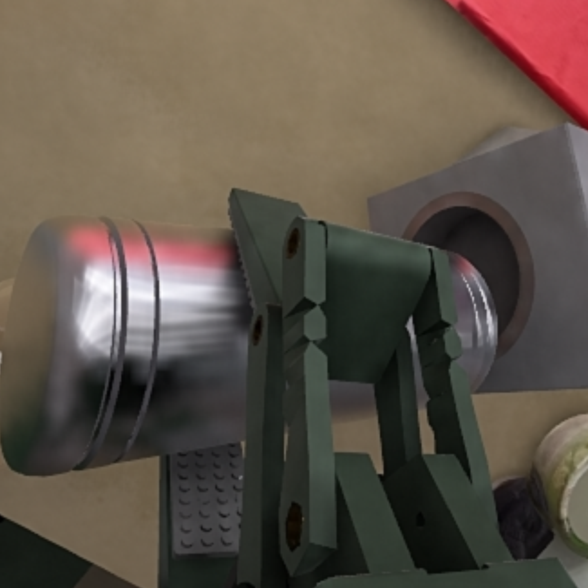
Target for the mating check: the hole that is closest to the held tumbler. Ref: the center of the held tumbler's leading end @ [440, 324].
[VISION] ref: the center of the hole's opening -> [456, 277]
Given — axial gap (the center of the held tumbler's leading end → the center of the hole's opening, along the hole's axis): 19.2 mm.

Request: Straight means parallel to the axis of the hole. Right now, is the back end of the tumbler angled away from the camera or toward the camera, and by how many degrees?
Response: Away from the camera, 4 degrees
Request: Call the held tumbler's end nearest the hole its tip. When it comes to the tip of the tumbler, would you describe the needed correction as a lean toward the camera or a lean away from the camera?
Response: Away
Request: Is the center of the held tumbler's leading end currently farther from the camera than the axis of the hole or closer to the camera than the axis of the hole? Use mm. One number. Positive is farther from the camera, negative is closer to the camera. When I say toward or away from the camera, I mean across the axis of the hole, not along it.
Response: -5.1
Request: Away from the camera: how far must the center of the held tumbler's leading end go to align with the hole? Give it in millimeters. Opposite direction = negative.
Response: 5.1
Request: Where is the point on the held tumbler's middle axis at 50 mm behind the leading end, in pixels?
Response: [347, 327]
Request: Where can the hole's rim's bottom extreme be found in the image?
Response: [459, 353]
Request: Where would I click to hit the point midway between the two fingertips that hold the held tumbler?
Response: [227, 291]
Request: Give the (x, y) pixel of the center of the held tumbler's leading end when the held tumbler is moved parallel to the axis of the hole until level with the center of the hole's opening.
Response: [467, 322]
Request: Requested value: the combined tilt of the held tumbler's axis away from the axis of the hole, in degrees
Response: 4 degrees
